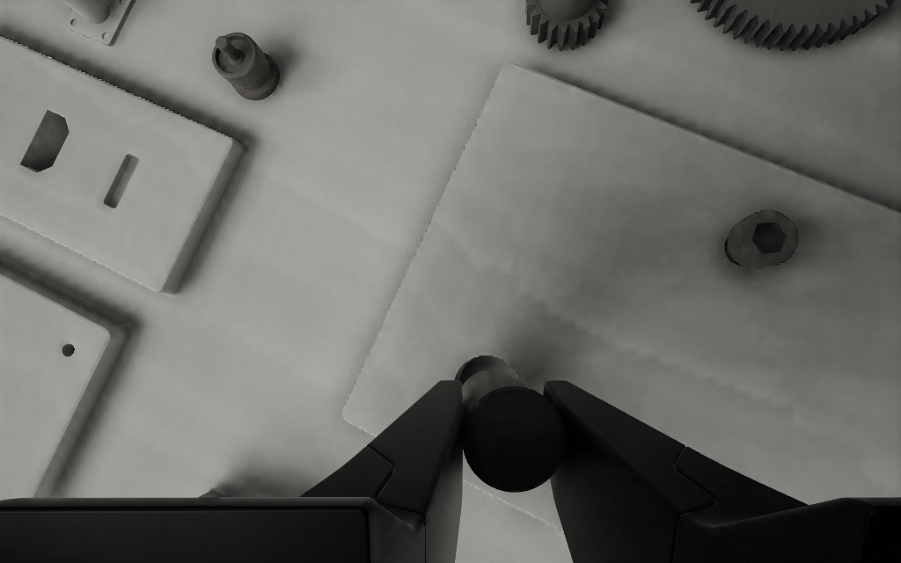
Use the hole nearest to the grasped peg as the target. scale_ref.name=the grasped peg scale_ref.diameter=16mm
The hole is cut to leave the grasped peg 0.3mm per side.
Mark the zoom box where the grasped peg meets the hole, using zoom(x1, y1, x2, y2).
zoom(400, 310, 560, 470)
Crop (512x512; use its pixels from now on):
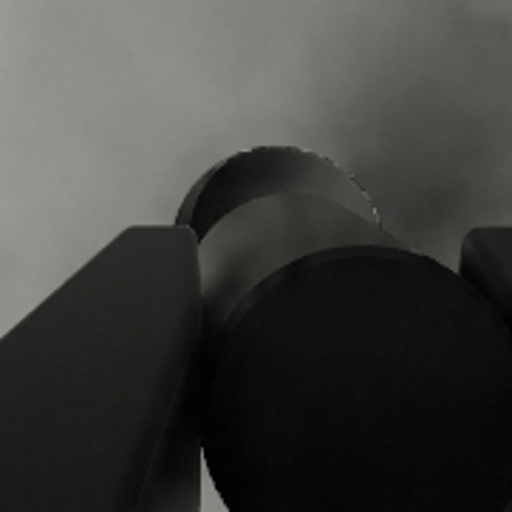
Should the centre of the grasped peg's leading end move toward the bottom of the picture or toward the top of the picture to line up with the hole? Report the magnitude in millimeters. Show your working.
Leading end at (291, 301), hole at (277, 252)
Gap along the axis ≈ 10.2 mm
Pushed straight in, it lands at (297, 287)
Its miss has a component of 34.2 px toward the bottom of the picture
Scale that way ≈ 12.72 px/mm
Offset = 34.2 / 12.72 = 2.7 mm
=> Up, 2.7 mm
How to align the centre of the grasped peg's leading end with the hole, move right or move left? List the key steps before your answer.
Leading end at (291, 301), hole at (277, 252)
Gap along the axis ≈ 10.2 mm
Pushed straight in, it lands at (297, 287)
Its miss has a component of 19.9 px right
Scale that way ≈ 12.62 px/mm
Offset = 19.9 / 12.62 = 1.6 mm
=> Left
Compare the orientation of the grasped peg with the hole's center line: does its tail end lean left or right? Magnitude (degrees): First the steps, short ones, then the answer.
Leading end at (291, 301)
30 mm back along its center line: (329, 358)
If it were straight, that would be at (267, 358)
The difference has a component of 62.0 px right
At about 17.32 px/mm, that's 62.0 / 17.32 = 3.6 mm
Its tail end leans asin(3.6 / 30) = 7° that way, so its leading end points left
=> Right, 7 degrees
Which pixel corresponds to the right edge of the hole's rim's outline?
(384, 253)
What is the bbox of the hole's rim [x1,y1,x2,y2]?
[172, 147, 382, 360]
